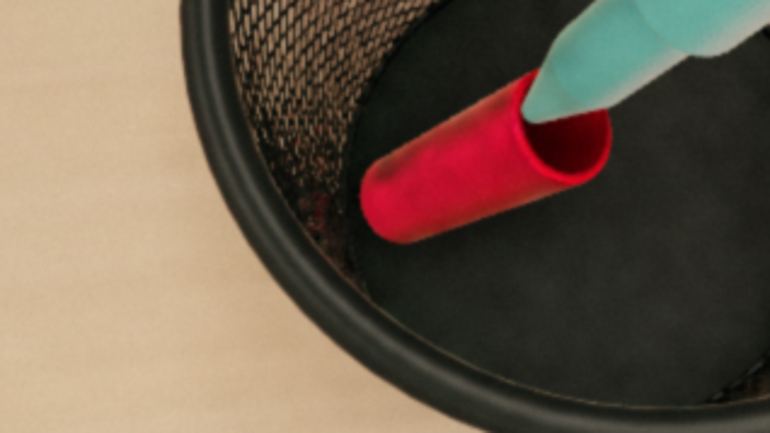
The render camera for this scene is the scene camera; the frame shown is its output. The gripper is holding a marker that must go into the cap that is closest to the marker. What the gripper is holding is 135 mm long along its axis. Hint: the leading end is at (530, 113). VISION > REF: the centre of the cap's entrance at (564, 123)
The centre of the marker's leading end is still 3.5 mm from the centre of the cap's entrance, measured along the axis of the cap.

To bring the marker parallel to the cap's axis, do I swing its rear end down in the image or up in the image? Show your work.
Leading end at (530, 113)
20 mm back along its center line: (613, 48)
If it were straight, that would be at (627, 66)
The difference has a component of 22.2 px up in the image
At about 8.45 px/mm, that's 22.2 / 8.45 = 2.6 mm
Its rear end leans asin(2.6 / 20) = 7° that way, so its leading end points down in the image
Answer: Down

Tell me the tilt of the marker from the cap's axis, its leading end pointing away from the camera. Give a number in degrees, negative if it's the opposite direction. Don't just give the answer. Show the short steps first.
Leading end at (530, 113)
20 mm back along its center line: (613, 48)
If it were straight, that would be at (627, 66)
The difference has a component of 4.3 px towards the camera
At about 6.14 px/mm, that's 4.3 / 6.14 = 0.7 mm
Its rear end leans asin(0.7 / 20) = 2° that way, so its leading end points away from the camera
Answer: 2

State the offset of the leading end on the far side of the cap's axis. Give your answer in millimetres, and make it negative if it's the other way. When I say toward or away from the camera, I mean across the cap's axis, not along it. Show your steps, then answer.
Leading end at (530, 113), cap at (564, 123)
Gap along the axis ≈ 3.5 mm
Pushed straight in, it lands at (515, 120)
Its miss has a component of 43.8 px towards the camera
Scale that way ≈ 5.9 px/mm
Offset = 43.8 / 5.9 = 7.4 mm
Answer: -7.4

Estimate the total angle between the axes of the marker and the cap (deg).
8°
